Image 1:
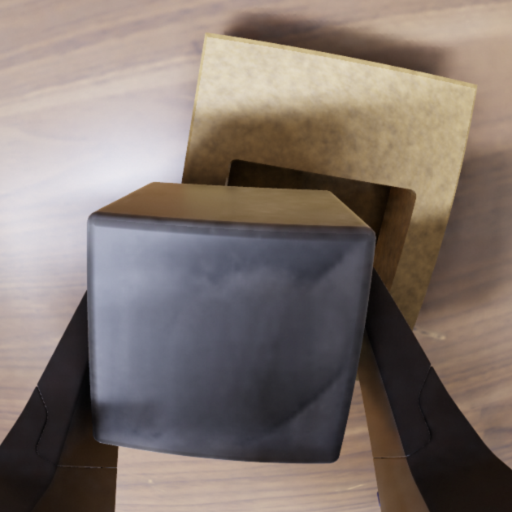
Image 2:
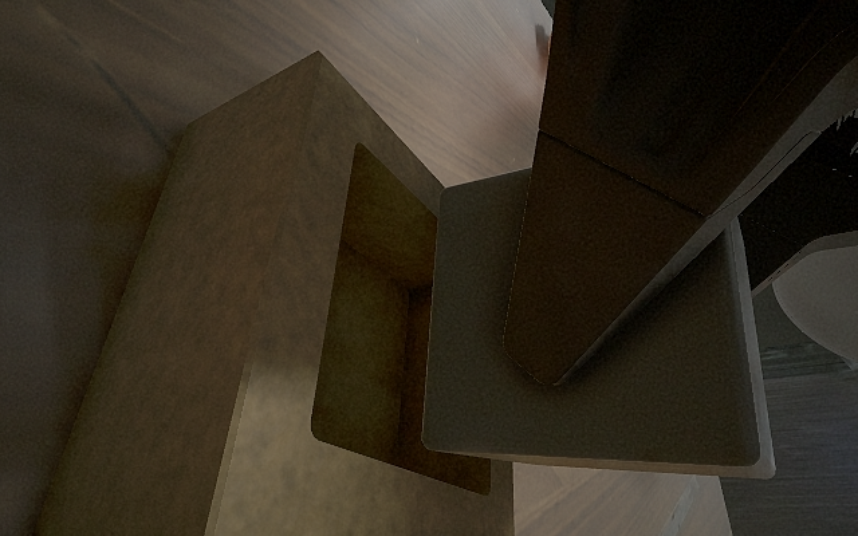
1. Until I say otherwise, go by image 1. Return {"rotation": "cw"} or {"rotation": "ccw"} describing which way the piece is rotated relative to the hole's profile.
{"rotation": "ccw"}

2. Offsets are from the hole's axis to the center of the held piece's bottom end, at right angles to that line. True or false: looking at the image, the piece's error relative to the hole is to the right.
False

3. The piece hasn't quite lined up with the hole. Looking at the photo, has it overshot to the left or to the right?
It has overshot to the left.

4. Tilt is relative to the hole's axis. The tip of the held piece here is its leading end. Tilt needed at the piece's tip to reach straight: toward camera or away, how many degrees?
Toward, 6°
